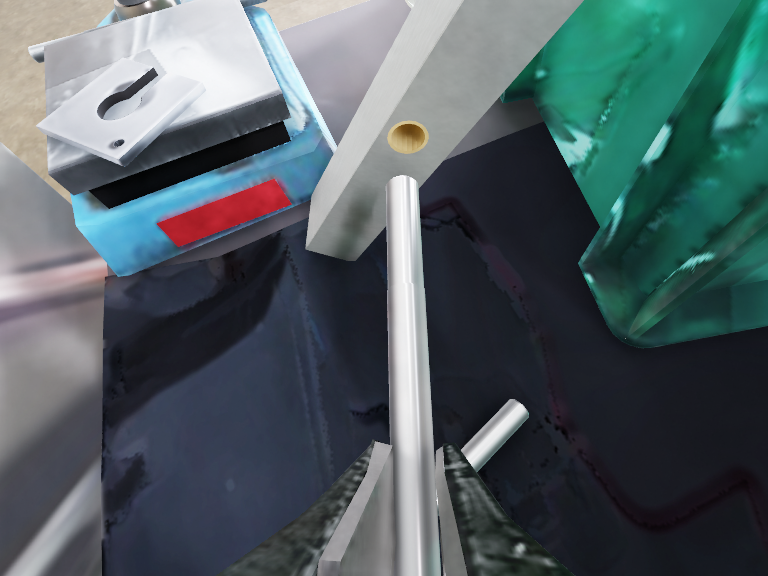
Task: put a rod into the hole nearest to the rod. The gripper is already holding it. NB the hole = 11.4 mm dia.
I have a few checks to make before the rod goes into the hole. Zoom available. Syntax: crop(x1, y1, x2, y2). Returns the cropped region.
crop(260, 40, 530, 310)
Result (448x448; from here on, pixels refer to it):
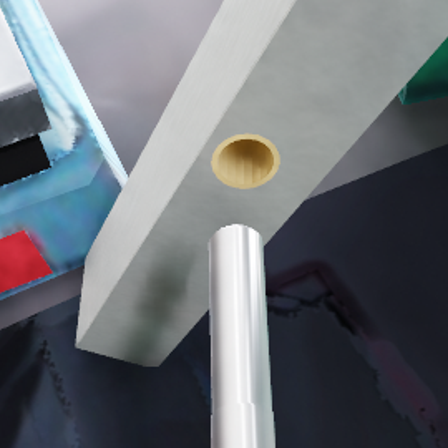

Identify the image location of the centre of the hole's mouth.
(245, 162)

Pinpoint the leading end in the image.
(235, 239)

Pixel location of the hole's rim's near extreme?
(245, 138)

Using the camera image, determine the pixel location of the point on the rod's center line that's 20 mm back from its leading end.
(239, 334)

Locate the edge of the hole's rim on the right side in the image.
(274, 161)

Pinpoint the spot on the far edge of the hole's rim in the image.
(245, 184)

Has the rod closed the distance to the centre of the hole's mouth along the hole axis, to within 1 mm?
No

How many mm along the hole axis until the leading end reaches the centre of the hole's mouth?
21.8 mm

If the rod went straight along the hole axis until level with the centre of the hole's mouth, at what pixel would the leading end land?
(233, 156)

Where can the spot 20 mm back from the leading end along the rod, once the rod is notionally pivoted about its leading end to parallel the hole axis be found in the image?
(237, 328)

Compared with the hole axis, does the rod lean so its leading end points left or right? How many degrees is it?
Left, 0.8°

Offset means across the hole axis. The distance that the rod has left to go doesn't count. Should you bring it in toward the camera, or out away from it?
Out away from it

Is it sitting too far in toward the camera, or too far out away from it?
Too far in toward the camera

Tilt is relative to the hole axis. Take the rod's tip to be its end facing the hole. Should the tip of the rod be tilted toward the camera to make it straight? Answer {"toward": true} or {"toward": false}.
{"toward": false}

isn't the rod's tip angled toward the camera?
yes
